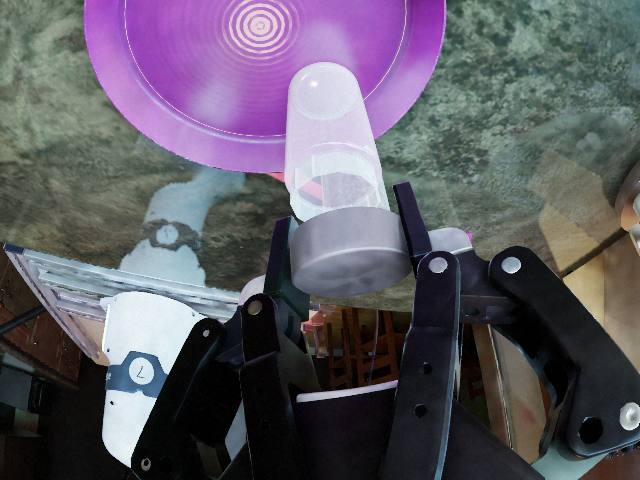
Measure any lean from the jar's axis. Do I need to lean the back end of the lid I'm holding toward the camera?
Yes.

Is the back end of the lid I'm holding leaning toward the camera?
No.

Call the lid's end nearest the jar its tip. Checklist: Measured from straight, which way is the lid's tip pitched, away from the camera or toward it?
The tip is pitched 6° toward the camera.

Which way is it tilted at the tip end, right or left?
left

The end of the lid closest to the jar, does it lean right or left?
It leans left.

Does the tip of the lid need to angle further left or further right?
Further right

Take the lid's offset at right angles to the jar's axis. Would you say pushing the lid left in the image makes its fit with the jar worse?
No

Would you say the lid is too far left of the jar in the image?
No

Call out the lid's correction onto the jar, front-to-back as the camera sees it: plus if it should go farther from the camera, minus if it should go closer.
+2.3 mm
